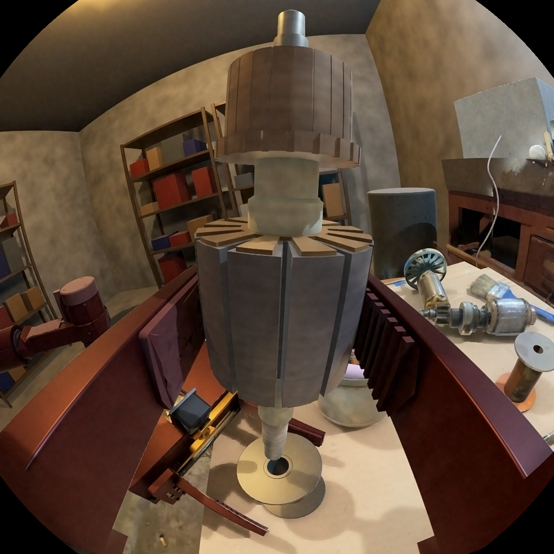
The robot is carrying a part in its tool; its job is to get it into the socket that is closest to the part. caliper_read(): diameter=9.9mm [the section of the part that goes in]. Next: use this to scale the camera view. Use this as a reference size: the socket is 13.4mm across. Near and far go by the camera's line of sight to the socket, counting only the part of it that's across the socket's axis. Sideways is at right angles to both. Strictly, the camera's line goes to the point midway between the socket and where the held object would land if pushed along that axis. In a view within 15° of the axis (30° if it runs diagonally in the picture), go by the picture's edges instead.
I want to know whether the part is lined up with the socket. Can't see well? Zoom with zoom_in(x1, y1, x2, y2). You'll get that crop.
zoom_in(230, 410, 330, 510)
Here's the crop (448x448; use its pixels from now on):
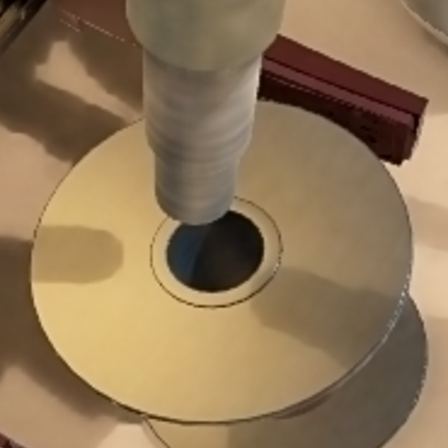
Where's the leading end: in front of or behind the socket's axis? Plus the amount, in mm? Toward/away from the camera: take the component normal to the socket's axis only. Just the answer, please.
In front, 1.0 mm
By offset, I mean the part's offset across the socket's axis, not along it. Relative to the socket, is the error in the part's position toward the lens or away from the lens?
Toward the lens
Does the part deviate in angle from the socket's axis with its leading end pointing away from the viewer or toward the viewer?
Away
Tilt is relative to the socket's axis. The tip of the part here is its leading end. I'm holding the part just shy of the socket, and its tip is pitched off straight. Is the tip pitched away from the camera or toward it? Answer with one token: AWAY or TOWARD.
AWAY
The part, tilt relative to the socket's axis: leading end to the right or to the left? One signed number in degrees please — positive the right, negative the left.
-11
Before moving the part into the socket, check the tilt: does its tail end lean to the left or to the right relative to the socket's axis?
Right
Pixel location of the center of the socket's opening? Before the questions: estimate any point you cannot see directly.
[215, 250]
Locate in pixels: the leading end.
[194, 194]
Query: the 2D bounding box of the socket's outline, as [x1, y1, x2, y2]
[167, 210, 263, 291]
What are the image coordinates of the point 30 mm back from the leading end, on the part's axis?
[200, 83]
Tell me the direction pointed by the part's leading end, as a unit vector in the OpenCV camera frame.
[-0.03, 0.92, 0.38]
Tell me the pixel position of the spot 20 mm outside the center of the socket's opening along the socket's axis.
[185, 197]
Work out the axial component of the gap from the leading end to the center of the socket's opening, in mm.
21.9 mm
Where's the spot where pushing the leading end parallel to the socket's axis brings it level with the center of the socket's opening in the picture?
[225, 252]
